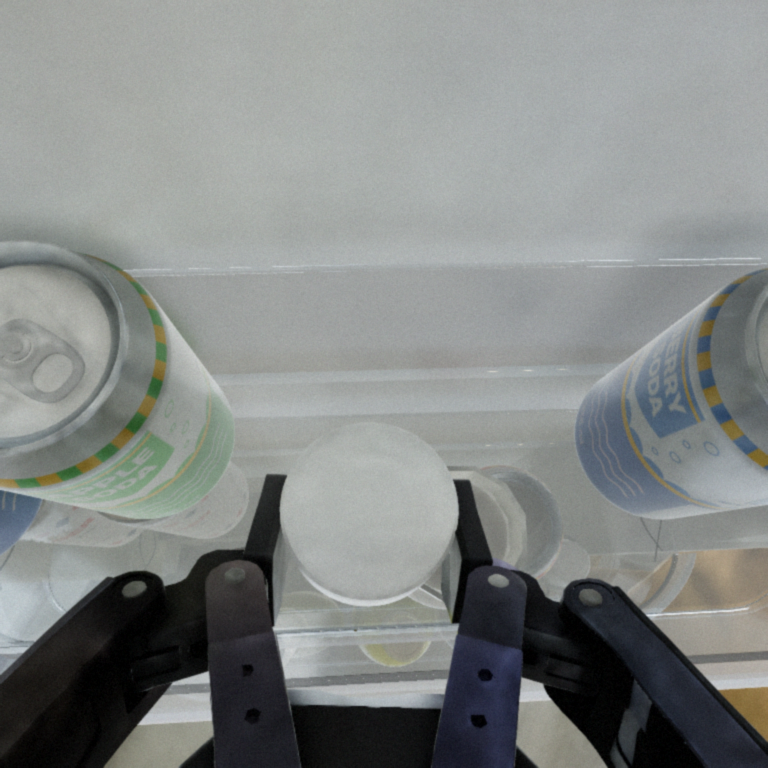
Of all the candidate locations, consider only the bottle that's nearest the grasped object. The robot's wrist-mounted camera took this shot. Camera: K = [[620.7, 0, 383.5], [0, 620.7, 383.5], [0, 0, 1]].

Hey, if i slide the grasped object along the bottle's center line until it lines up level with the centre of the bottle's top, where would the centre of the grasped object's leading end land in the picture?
(367, 521)
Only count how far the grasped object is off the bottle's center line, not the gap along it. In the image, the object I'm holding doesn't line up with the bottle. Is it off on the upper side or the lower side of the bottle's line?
upper
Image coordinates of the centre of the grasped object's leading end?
(368, 520)
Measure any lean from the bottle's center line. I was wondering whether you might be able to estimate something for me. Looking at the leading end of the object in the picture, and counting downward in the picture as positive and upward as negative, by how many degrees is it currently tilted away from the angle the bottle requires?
+6°
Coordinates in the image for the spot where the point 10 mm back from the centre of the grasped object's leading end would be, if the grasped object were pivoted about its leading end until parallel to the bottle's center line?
(369, 516)
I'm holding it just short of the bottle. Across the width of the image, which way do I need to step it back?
To the right.
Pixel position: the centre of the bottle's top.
(461, 532)
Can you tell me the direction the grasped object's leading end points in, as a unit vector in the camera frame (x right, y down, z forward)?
[-0.05, 0.39, 0.92]
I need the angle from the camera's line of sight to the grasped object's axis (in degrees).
10
